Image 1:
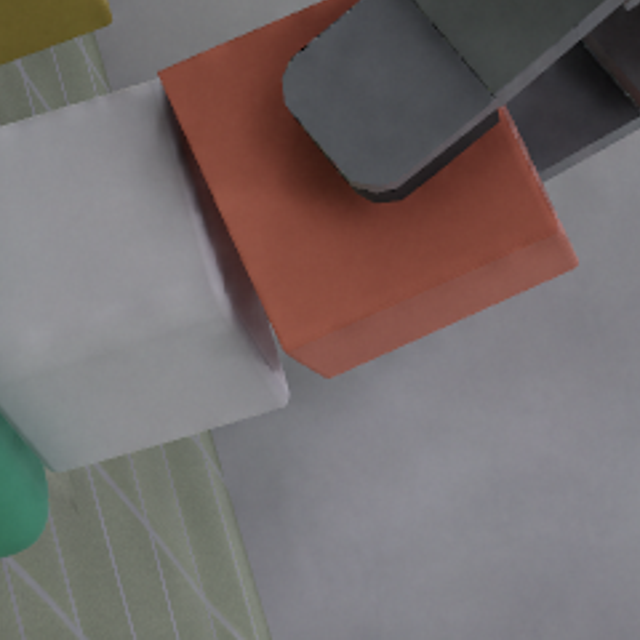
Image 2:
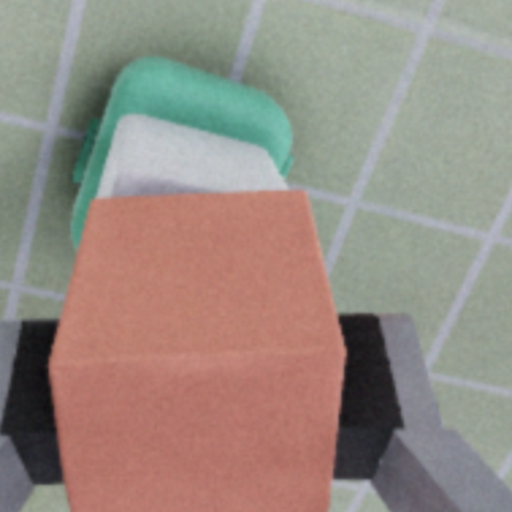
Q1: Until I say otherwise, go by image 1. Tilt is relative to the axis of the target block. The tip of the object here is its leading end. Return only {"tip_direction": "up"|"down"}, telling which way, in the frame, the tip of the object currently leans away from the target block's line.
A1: {"tip_direction": "down"}

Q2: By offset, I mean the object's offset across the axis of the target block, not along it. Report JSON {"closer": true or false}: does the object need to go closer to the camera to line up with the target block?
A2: {"closer": false}

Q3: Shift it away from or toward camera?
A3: Away

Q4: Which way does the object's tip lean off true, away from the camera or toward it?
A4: Toward
